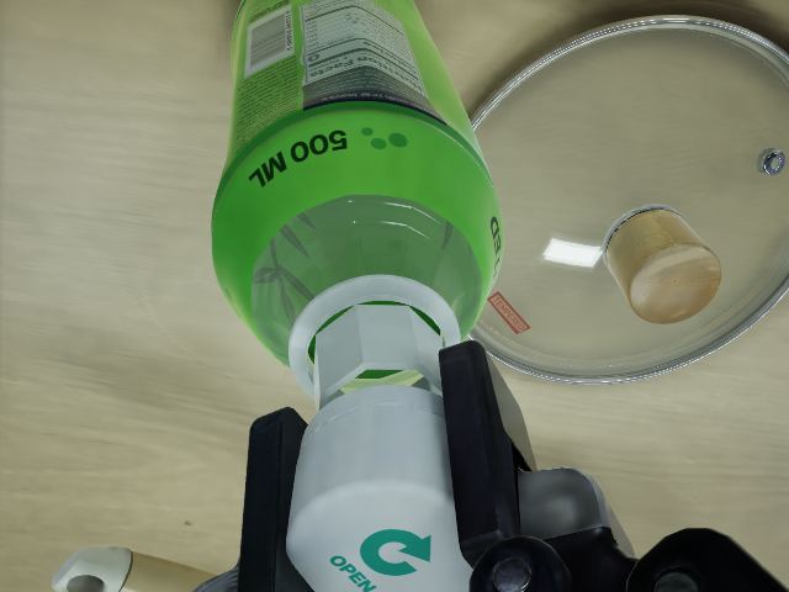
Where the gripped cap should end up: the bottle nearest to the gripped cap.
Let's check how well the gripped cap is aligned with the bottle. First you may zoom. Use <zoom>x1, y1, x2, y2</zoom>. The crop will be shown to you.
<zoom>230, 262, 560, 592</zoom>
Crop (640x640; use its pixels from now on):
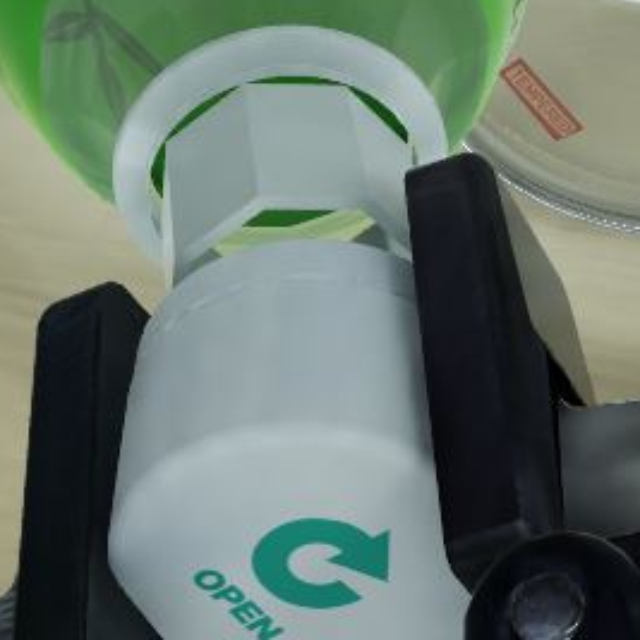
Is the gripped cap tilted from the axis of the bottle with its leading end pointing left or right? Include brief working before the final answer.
Leading end at [314, 374]
20 mm back along its center line: [305, 563]
If it were straight, that would be at [343, 563]
The difference has a component of 37.3 px left
At about 13.54 px/mm, that's 37.3 / 13.54 = 2.8 mm
Its rear end leans asin(2.8 / 20) = 8° that way, so its leading end points right
So: right
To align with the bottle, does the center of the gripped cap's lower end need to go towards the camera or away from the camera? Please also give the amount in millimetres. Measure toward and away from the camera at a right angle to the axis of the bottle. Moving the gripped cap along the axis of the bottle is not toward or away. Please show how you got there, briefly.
Leading end at [314, 374], bottle at [303, 299]
Gap along the axis ≈ 9.0 mm
Pushed straight on, it lands at [303, 302]
Its miss has a component of 2.3 px away from the camera
Scale that way ≈ 8.52 px/mm
Offset = 2.3 / 8.52 = 0.3 mm
So: towards, 0.3 mm
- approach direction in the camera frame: [-0.11, -0.55, 0.83]
